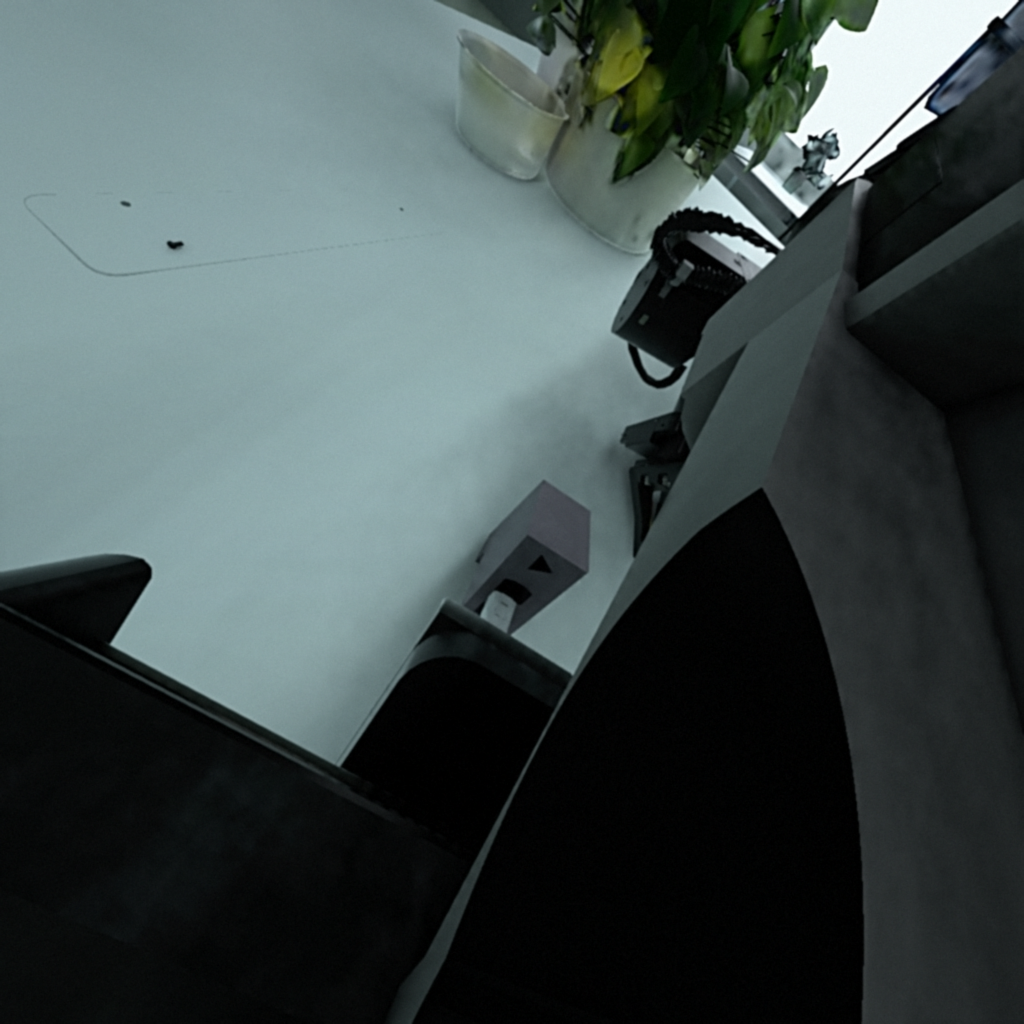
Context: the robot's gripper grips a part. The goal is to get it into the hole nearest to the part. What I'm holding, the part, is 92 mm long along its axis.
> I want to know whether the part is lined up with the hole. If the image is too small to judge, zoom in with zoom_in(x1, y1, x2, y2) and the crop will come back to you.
zoom_in(450, 540, 550, 640)
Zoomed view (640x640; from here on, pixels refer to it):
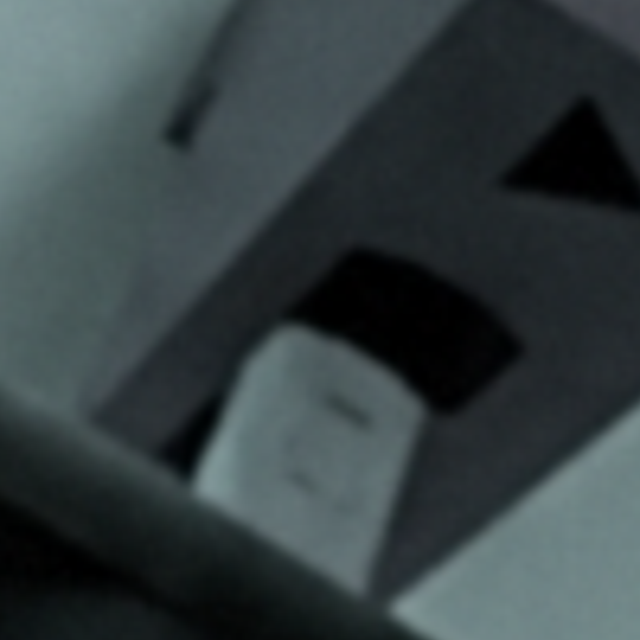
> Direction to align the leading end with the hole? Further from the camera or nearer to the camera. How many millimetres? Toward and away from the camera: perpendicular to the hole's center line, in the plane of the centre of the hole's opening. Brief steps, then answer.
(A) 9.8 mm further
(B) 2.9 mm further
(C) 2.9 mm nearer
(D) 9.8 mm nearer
Leading end at (338, 385), hole at (408, 330)
Gap along the axis ≈ 3.6 mm
Pushed straight in, it lands at (351, 342)
Its miss has a component of 28.8 px further from the camera
Scale that way ≈ 9.99 px/mm
Offset = 28.8 / 9.99 = 2.9 mm
Answer: C
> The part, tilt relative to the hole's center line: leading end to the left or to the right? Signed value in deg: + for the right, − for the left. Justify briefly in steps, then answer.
Leading end at (338, 385)
10 mm back along its center line: (287, 516)
If it were straight, that would be at (297, 513)
The difference has a component of 9.4 px to the left
At about 16.44 px/mm, that's 9.4 / 16.44 = 0.6 mm
Its tail end leans asin(0.6 / 10) = 3° that way, so its leading end points to the right
Answer: 3
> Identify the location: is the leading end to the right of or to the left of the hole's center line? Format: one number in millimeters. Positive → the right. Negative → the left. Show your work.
Leading end at (338, 385), hole at (408, 330)
Gap along the axis ≈ 3.6 mm
Pushed straight in, it lands at (351, 342)
Its miss has a component of 50.8 px to the left
Scale that way ≈ 15.22 px/mm
Offset = 50.8 / 15.22 = 3.3 mm
Answer: -3.3
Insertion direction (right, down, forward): [0.22, -0.55, 0.81]
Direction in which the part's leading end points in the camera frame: [0.29, -0.58, 0.76]
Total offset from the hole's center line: 4.4 mm
